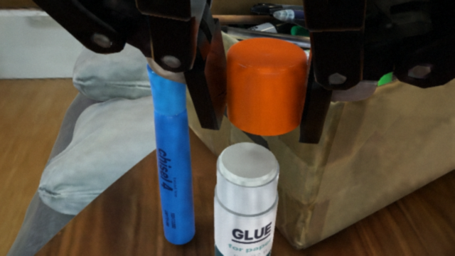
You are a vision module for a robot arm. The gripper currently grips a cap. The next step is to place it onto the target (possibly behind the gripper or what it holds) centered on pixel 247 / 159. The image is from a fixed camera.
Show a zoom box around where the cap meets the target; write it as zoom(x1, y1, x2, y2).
zoom(160, 30, 380, 250)
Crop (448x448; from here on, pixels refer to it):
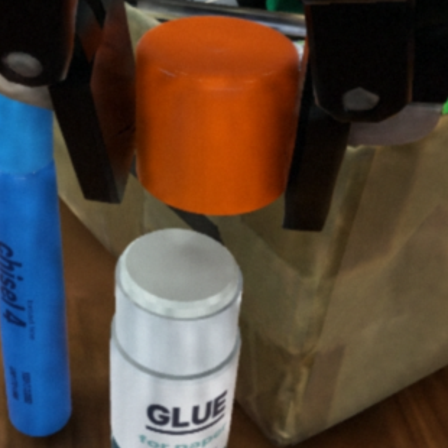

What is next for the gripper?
Swing the cap's tail end 3° closer to the camera, pivoting on its lower end. Move the cap 5 mm left and 6 mm closer to the camera. Then slide it straight on.
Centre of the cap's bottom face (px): [211, 172]
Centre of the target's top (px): [178, 262]
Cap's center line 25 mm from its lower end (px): [221, 46]
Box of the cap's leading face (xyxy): [136, 134, 287, 216]
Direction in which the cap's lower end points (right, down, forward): [-0.01, 0.82, 0.57]
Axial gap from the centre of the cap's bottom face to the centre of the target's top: 18 mm
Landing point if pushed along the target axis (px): [204, 246]
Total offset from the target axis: 7 mm
